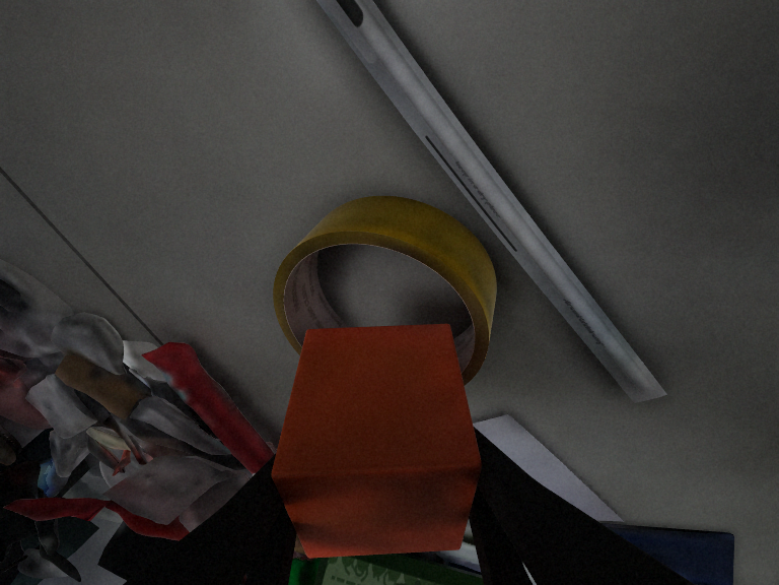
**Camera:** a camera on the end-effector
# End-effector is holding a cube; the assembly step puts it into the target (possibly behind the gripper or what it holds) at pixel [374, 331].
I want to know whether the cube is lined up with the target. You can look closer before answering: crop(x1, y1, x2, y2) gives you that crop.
crop(150, 155, 580, 585)
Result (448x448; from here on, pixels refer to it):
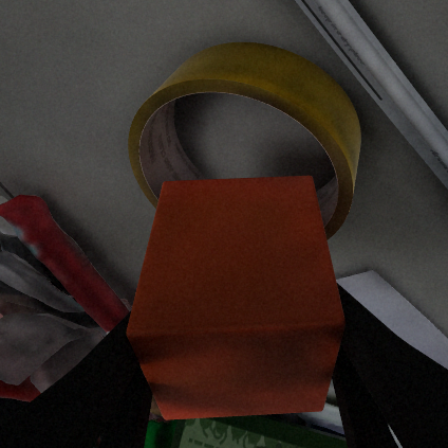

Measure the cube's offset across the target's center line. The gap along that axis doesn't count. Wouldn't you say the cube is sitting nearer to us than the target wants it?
No

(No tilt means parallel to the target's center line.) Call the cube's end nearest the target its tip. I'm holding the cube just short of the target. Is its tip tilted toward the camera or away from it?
Away from the camera.

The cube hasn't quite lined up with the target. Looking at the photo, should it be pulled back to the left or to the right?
It should be pulled back to the left.

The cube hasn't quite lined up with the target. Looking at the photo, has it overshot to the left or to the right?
It has overshot to the right.

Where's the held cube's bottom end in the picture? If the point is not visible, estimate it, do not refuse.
[240, 228]

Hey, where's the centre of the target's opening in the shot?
[233, 183]

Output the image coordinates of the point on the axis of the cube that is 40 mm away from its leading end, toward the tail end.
[243, 342]

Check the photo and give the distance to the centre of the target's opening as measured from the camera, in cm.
13.8 cm

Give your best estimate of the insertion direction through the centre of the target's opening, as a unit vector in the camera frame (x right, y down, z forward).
[0.29, -0.57, 0.77]

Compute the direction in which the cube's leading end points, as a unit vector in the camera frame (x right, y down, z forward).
[-0.04, -0.59, 0.80]

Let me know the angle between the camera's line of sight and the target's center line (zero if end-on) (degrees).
46.6°

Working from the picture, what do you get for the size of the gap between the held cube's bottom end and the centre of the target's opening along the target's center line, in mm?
11.4 mm

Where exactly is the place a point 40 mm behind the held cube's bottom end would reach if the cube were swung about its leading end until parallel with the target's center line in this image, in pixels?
[195, 336]

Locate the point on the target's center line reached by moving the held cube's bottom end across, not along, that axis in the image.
[222, 204]

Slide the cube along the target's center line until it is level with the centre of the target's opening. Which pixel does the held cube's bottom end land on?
[249, 206]

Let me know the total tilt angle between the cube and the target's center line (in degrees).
19.4°
